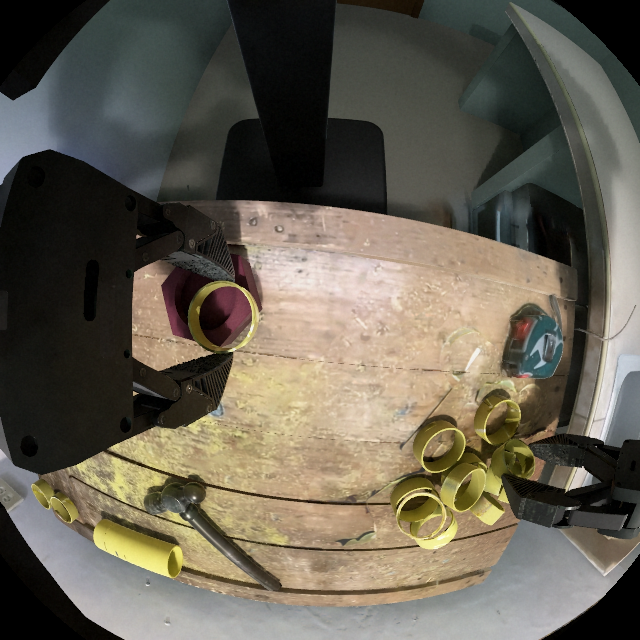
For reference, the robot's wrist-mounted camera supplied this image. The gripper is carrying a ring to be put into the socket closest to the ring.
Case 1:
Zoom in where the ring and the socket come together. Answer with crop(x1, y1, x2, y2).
crop(110, 250, 290, 430)
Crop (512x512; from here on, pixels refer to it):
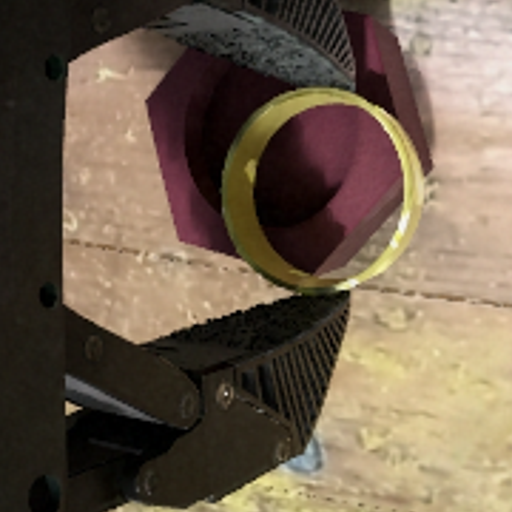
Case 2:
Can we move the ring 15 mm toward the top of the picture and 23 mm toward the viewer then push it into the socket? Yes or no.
No. That move goes the wrong way. Tilt the ring's tail end 3 degrees away from the viewer, pivoting on its leading end. Move the ring 15 mm toward the top of the picture and 23 mm away from the viewer. Then guide it straight in.
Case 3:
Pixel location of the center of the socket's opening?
[267, 130]
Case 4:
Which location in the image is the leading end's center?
[333, 190]
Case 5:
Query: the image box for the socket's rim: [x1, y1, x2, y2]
[183, 31, 359, 230]
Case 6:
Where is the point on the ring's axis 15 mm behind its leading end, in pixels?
[318, 190]
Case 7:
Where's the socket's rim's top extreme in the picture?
[278, 31]
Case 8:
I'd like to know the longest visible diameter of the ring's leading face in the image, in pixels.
190 px
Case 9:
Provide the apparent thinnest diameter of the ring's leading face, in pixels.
175 px
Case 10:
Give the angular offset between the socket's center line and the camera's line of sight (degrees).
23 degrees
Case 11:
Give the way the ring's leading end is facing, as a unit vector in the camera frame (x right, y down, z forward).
[-0.08, 0.00, 1.00]
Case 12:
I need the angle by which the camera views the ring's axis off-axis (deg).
15 degrees
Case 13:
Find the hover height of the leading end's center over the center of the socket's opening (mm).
5 mm
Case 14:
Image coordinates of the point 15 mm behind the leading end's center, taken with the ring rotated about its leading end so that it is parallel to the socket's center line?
[315, 191]
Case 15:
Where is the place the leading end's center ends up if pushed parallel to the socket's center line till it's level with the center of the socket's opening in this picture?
[338, 190]
